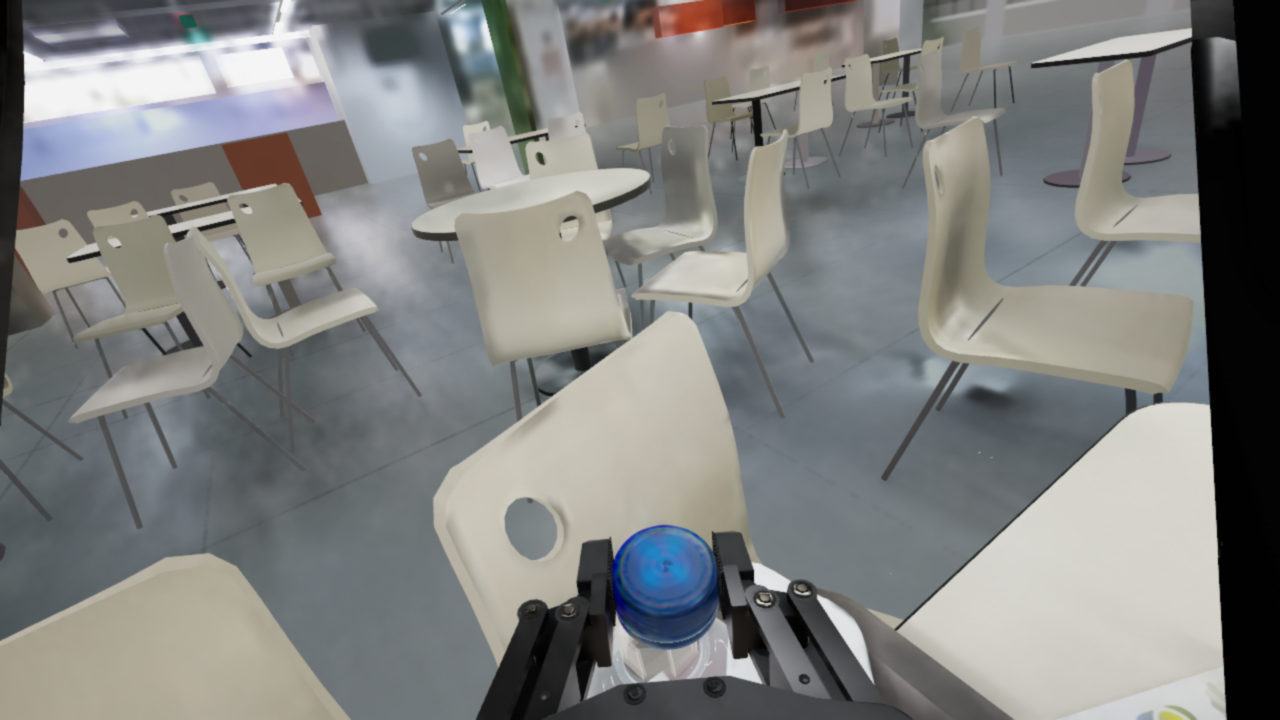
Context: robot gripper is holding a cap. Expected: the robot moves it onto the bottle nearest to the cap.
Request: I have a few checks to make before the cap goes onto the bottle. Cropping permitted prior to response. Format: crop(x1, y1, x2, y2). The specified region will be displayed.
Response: crop(590, 520, 790, 720)
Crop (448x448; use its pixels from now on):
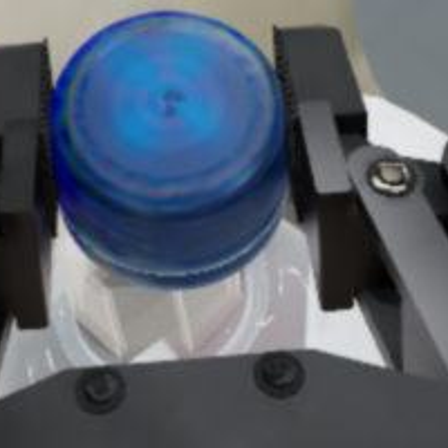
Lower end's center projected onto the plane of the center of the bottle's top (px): (182, 230)
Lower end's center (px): (171, 179)
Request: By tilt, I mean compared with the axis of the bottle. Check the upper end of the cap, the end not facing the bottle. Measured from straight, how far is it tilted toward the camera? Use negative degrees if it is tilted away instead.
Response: 7°
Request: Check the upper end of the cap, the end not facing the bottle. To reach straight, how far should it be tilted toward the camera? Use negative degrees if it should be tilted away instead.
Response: -7°
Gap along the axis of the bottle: 11 mm
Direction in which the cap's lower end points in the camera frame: [0.06, 0.83, 0.56]
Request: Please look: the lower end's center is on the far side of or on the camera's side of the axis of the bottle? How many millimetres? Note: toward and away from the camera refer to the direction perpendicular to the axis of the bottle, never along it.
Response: 4 mm to the camera's side
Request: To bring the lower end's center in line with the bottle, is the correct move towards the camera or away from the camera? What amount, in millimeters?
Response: 4 mm away
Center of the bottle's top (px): (141, 215)
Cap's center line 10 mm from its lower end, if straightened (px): (160, 128)
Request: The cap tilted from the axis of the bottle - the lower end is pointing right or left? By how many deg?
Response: 5° left
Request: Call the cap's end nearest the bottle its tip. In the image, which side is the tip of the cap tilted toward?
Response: Left
